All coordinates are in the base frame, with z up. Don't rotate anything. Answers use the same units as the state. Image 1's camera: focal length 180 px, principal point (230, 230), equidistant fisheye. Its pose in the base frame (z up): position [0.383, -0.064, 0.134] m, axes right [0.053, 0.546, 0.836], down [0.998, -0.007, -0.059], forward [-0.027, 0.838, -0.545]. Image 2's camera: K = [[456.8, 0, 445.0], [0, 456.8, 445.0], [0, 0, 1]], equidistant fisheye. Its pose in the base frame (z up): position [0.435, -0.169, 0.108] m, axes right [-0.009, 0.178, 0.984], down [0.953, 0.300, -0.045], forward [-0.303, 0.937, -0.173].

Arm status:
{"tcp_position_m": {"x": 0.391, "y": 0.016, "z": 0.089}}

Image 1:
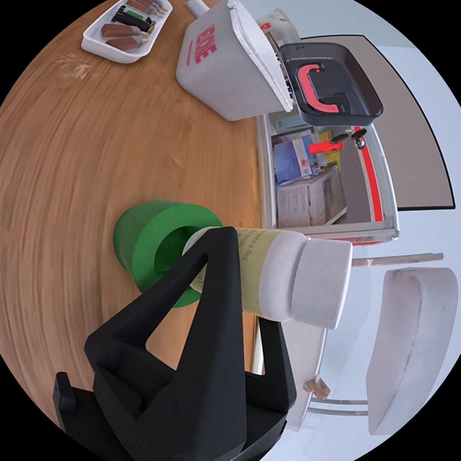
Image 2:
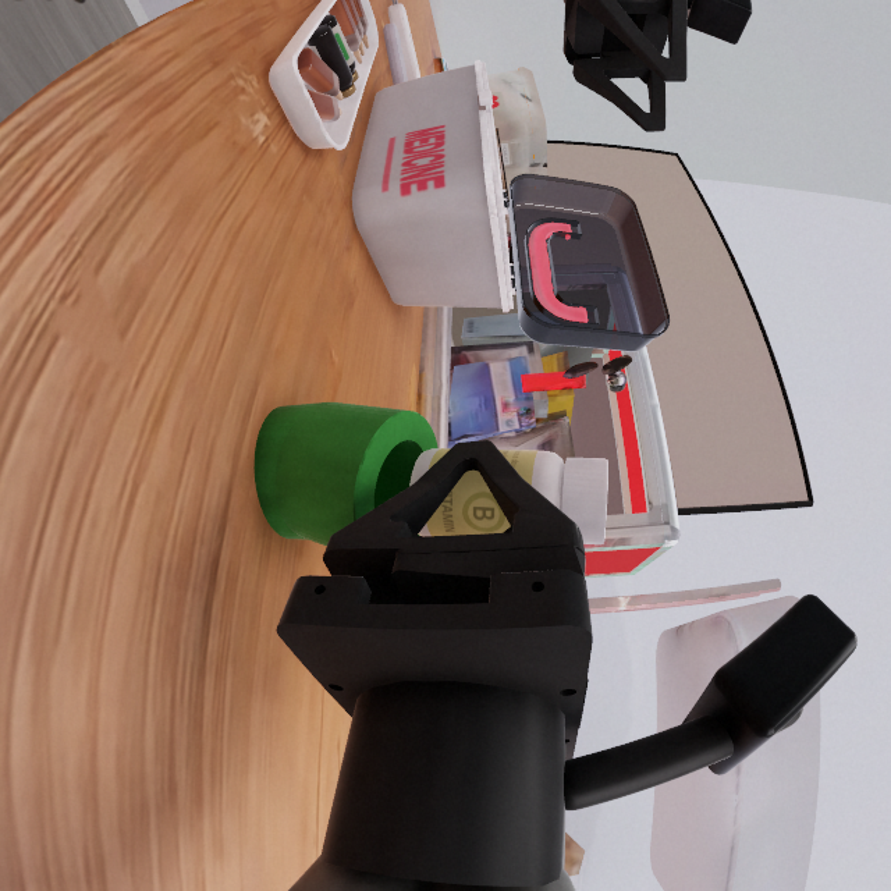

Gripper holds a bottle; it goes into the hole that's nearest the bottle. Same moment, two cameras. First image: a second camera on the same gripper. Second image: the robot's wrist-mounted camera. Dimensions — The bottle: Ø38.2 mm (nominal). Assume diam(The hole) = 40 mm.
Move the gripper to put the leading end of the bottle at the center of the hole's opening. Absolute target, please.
{"x": 0.391, "y": 0.007, "z": 0.083}
